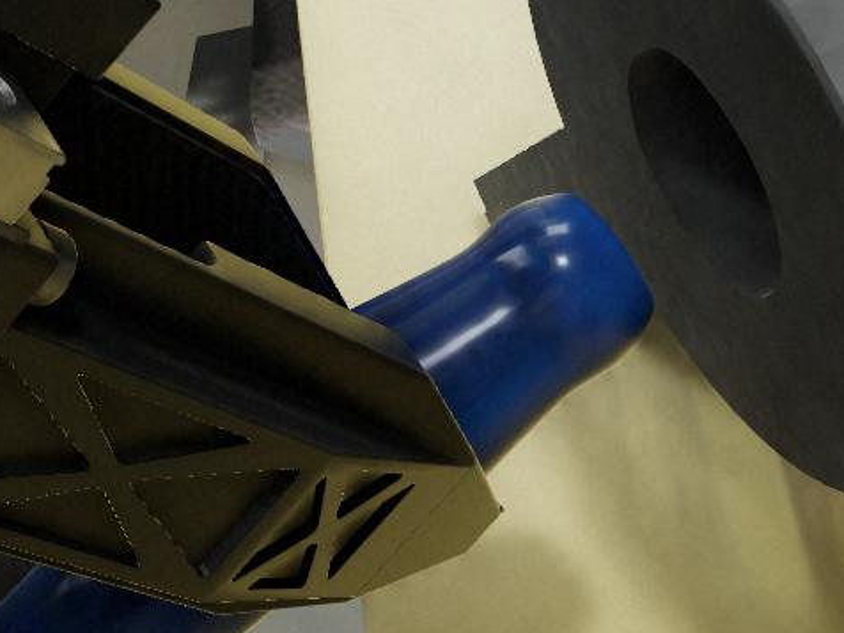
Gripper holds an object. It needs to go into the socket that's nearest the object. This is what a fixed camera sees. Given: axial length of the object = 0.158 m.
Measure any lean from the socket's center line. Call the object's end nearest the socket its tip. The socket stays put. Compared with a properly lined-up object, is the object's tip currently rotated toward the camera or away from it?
The tip is rotated 8° toward the camera.

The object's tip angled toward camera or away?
toward

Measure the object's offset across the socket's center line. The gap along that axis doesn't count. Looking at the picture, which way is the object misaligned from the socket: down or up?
Down

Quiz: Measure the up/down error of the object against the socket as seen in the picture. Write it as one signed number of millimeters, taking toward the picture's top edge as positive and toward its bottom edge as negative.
-3 mm

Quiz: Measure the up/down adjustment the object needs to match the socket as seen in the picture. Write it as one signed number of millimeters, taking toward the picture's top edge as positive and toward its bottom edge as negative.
+3 mm

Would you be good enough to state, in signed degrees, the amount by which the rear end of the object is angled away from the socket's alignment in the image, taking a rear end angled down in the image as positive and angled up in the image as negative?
+9°

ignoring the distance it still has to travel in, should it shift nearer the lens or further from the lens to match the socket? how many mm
nearer the lens, 3 mm
